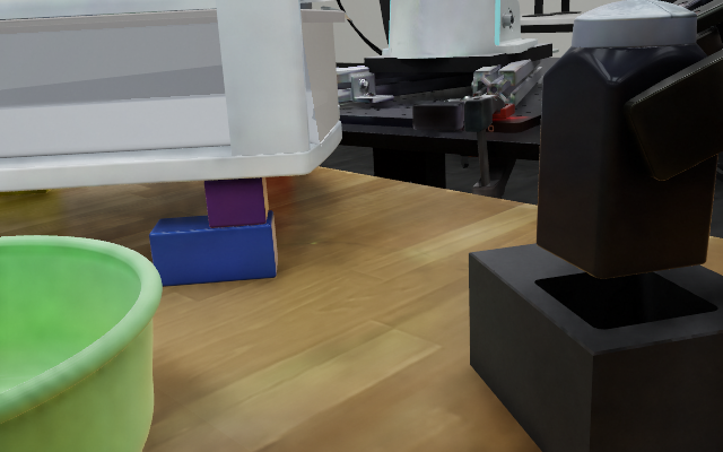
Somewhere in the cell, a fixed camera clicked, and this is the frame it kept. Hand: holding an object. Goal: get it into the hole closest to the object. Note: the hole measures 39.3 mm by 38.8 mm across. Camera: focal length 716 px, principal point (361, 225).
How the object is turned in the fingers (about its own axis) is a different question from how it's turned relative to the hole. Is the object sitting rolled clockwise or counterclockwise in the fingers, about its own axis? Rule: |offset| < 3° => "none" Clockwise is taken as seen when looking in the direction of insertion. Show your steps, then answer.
Across its lower end, its midline runs from (563, 261) to (668, 246)
Square in the fingers, that would run from (557, 257) to (675, 250)
So it's rolled about 13° counterclockwise
So: Counterclockwise

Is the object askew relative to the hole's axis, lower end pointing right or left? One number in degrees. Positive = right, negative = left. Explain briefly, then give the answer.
Lower end at (616, 253)
50 mm back along its center line: (627, 80)
If it were straight, that would be at (625, 80)
The difference has a component of 1.8 px right
At about 3.89 px/mm, that's 1.8 / 3.89 = 0.5 mm
Its back end leans asin(0.5 / 50) = 1° that way, so its lower end points left
So: -1

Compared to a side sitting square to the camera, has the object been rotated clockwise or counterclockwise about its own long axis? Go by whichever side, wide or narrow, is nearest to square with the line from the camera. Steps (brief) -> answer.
Across its lower end, its midline runs from (563, 261) to (668, 246)
Square to the camera, that would run from (554, 249) to (682, 257)
So it's rolled about 36° counterclockwise
So: Counterclockwise

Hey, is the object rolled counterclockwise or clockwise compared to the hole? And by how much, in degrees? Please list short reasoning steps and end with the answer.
Across its lower end, its midline runs from (563, 261) to (668, 246)
Matched to the hole, that would run from (561, 260) to (669, 247)
So it's rolled about 3° counterclockwise
So: 3° counterclockwise
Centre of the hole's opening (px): (620, 294)
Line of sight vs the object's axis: 72°
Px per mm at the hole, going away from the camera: 1.3
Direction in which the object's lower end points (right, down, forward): [0.04, 0.96, 0.27]
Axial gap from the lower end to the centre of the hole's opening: 12.7 mm
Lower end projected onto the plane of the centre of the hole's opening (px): (614, 293)
